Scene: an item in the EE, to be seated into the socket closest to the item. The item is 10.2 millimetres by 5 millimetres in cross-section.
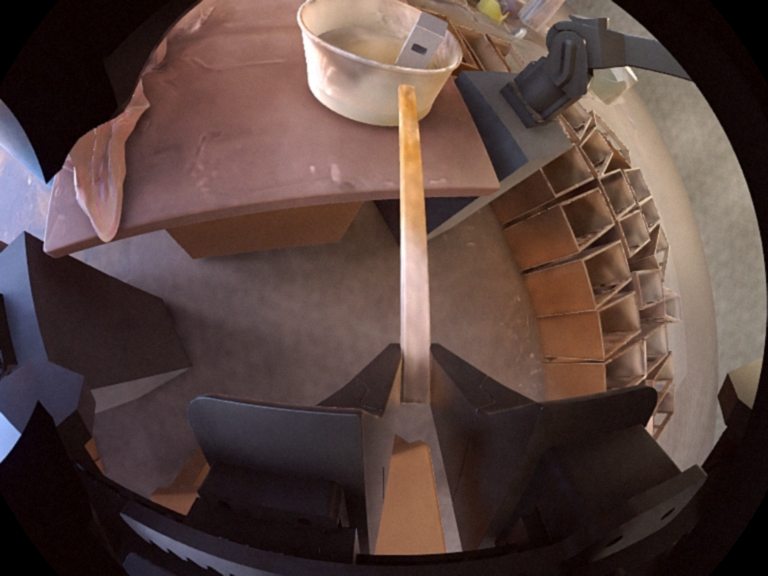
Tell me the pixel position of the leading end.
[406, 87]
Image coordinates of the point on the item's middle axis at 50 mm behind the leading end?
[409, 131]
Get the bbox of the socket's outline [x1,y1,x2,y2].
[410, 42, 428, 55]
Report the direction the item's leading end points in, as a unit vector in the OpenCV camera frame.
[0.02, -0.93, 0.37]
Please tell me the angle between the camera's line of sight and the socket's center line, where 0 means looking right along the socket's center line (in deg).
29°
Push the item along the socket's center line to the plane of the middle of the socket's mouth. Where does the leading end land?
[419, 49]
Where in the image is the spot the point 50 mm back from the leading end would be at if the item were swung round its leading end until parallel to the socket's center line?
[390, 136]
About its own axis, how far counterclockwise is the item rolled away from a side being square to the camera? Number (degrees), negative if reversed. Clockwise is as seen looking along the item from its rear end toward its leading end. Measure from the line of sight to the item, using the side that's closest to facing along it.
-23
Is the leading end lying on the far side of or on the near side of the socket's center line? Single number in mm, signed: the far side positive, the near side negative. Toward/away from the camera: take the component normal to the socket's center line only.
0.0
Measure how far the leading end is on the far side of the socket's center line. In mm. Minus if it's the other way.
0.0
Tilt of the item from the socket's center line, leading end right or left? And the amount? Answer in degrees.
Left, 10°
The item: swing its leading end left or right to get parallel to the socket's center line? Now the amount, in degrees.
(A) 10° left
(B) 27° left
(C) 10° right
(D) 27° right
C
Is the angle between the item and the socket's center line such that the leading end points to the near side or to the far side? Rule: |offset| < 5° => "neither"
Far side
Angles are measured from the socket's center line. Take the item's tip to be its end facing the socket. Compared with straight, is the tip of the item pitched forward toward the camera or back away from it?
The tip is pitched back away from the camera.
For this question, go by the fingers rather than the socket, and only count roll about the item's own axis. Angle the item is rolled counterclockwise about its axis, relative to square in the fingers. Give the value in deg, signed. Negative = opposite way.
-18
